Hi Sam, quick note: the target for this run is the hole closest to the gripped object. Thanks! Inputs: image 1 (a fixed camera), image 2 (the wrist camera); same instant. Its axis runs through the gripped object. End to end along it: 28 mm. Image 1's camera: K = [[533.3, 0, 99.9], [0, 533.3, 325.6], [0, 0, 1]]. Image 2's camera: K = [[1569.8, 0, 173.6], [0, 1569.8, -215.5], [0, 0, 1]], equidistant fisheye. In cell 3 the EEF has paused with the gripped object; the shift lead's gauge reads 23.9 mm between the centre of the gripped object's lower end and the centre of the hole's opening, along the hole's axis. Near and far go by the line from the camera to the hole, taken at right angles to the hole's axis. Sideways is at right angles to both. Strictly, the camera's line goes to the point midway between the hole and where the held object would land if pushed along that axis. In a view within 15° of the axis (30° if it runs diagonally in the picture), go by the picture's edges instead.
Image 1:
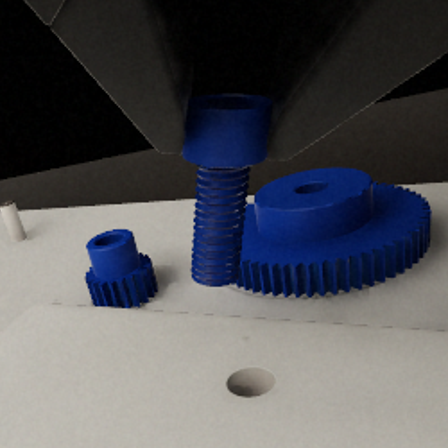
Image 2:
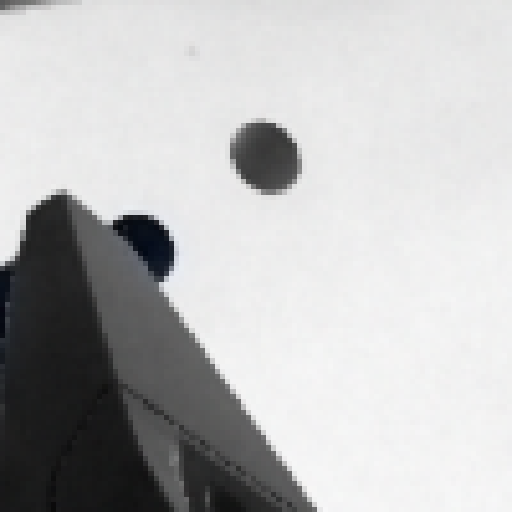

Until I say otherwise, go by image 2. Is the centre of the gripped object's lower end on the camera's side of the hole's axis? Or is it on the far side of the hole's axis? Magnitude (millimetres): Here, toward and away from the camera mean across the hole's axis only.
3.0 mm to the far side
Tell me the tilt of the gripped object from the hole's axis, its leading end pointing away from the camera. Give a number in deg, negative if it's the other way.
+14
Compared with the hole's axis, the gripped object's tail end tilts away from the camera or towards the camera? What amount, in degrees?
14° towards
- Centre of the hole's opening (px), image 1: (250, 381)
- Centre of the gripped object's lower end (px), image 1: (214, 275)
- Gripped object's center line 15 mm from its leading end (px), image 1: (221, 190)
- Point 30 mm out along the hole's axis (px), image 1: (226, 239)
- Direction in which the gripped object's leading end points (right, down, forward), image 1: [0.04, 0.85, 0.53]
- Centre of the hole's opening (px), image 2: (264, 157)
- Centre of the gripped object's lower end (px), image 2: (140, 249)
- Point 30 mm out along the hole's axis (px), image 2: (126, 260)
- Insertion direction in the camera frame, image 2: [0.51, -0.15, 0.85]
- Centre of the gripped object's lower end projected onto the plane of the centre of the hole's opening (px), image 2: (247, 169)
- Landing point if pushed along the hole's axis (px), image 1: (234, 383)
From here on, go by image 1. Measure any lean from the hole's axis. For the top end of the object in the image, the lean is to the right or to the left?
right
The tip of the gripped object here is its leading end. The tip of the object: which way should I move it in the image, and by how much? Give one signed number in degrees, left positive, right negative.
-14°
